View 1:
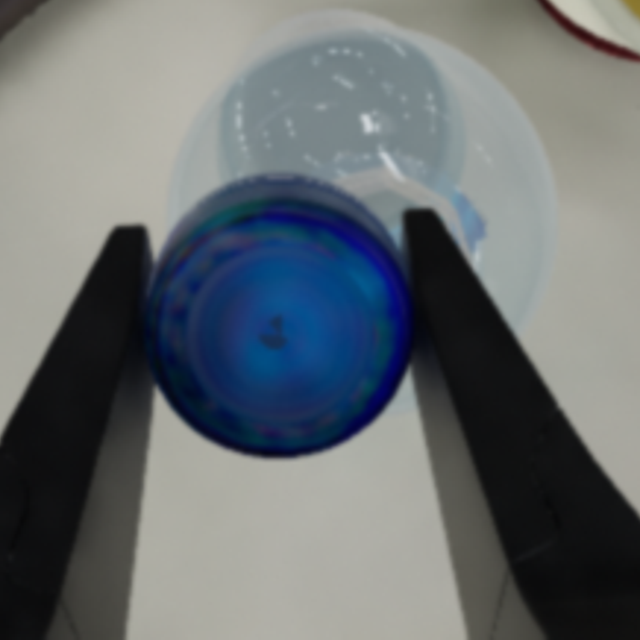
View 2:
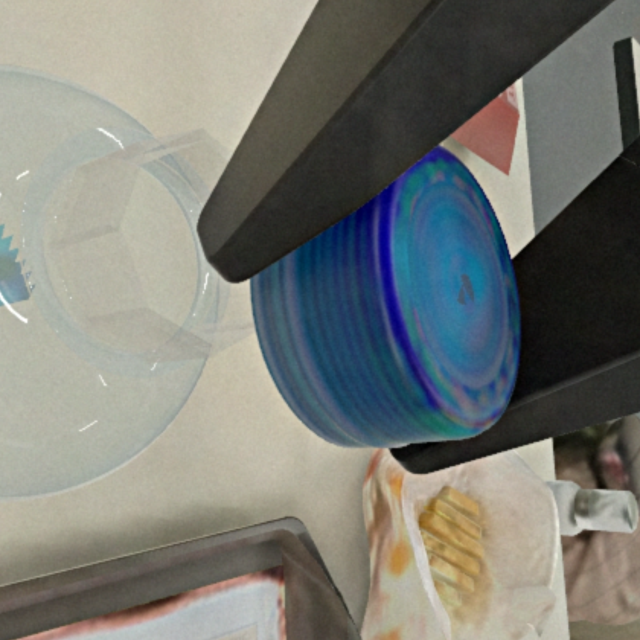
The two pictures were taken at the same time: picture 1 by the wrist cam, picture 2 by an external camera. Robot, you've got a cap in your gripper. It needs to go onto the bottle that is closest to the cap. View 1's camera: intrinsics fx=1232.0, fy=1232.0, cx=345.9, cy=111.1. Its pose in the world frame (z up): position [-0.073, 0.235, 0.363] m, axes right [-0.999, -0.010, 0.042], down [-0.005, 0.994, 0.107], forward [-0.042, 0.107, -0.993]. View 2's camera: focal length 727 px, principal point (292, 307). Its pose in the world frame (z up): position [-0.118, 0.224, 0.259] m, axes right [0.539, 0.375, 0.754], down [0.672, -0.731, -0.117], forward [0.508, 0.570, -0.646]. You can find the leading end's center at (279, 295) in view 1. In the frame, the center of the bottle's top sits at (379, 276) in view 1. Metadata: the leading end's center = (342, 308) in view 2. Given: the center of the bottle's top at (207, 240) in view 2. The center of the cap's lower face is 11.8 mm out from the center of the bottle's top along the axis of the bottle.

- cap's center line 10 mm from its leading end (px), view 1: (280, 320)
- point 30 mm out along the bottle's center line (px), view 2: (427, 183)
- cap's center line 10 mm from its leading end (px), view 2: (416, 293)
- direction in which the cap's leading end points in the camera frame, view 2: [-0.76, 0.16, 0.63]
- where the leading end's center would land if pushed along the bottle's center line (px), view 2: (268, 319)
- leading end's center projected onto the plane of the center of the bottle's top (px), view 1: (280, 273)
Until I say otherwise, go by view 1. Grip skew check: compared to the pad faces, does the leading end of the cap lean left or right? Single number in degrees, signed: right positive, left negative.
0
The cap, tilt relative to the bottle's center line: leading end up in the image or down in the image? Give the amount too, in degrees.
3° up
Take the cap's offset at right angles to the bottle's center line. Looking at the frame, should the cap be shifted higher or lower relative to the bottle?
Lower
